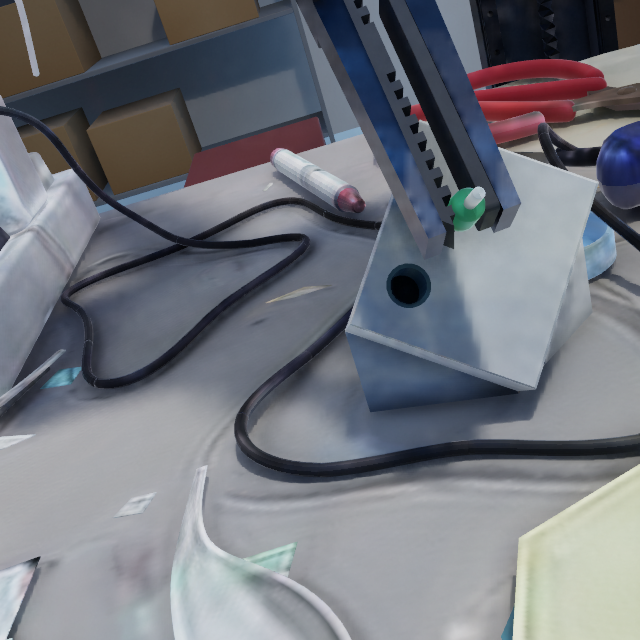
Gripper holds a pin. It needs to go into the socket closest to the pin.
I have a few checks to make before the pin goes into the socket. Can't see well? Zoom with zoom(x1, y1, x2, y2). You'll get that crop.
zoom(330, 100, 550, 320)
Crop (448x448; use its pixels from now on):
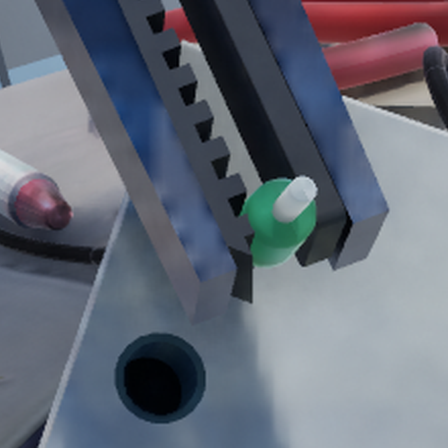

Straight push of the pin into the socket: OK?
Not yet. Shift the pin 5.9 mm to the left and 9.8 mm toward the bottom of the picture. Then push it straight in.

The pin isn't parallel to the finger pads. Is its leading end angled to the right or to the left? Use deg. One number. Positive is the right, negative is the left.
-2

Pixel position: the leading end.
(263, 234)

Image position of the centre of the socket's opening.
(160, 378)

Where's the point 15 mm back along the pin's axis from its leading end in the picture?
(299, 193)

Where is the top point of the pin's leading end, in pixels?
(262, 198)

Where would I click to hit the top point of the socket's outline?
(159, 341)

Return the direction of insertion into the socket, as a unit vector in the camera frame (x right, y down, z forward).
[-0.05, 0.12, 0.99]

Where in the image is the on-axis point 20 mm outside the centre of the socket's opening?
(192, 345)

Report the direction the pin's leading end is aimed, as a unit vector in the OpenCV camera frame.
[-0.03, 0.10, 0.99]

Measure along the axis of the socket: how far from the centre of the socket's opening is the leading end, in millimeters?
Unclear when looking along the axis: probably 22 to 41 mm. A side view would settle it.

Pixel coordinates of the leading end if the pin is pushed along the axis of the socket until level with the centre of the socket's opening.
(211, 292)

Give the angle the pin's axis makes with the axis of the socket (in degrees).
2°
